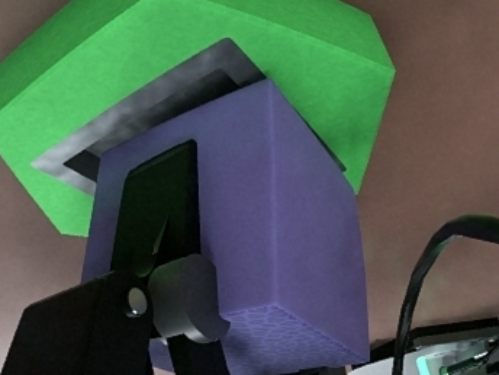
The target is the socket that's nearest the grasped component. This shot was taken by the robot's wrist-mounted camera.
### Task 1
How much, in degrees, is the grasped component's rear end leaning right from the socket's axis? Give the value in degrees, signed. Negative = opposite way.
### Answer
-8
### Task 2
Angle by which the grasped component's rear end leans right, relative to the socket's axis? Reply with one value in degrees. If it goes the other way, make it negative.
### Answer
-8
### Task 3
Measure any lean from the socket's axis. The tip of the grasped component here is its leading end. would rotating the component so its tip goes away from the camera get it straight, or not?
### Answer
no
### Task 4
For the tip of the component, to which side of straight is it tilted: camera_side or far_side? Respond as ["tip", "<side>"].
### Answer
["tip", "far_side"]
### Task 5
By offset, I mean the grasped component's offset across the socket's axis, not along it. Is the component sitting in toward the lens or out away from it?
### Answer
in
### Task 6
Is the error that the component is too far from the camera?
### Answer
No
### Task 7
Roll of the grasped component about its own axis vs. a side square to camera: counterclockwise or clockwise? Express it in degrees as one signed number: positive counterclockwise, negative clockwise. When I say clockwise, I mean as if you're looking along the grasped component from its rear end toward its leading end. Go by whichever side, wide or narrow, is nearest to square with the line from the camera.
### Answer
33
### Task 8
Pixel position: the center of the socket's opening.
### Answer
(196, 165)
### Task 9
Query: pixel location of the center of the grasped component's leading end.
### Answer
(233, 170)
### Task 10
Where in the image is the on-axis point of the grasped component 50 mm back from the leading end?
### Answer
(230, 321)
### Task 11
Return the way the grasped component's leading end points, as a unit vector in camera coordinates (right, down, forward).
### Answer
[0.00, -0.87, 0.50]
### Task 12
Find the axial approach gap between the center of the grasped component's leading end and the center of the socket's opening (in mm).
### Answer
6 mm
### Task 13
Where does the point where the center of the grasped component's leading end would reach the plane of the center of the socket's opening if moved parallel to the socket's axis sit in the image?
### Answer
(231, 154)
